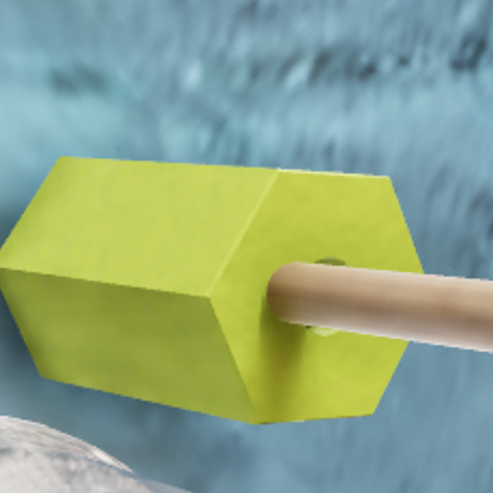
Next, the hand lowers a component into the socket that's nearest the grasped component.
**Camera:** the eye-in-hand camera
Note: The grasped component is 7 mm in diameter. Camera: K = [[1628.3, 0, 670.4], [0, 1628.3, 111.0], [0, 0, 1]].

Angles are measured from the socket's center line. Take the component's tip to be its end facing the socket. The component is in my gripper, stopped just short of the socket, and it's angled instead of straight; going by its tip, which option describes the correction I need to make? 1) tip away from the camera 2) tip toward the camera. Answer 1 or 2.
2

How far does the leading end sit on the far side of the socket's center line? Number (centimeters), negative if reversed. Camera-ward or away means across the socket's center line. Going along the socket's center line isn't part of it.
-0.61

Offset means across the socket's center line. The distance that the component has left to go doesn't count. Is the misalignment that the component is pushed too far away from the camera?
No

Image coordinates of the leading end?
(290, 292)

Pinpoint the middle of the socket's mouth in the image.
(327, 296)

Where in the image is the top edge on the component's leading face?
(295, 262)

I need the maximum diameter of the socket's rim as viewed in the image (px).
80 px

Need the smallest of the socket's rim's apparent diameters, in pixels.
61 px

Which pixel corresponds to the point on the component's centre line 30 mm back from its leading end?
(437, 309)

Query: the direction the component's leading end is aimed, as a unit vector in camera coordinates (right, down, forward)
[-0.67, 0.02, 0.74]

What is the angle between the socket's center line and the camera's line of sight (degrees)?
39 degrees

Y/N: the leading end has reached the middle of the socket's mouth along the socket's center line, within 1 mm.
Yes

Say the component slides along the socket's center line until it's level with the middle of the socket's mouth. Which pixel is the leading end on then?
(286, 291)
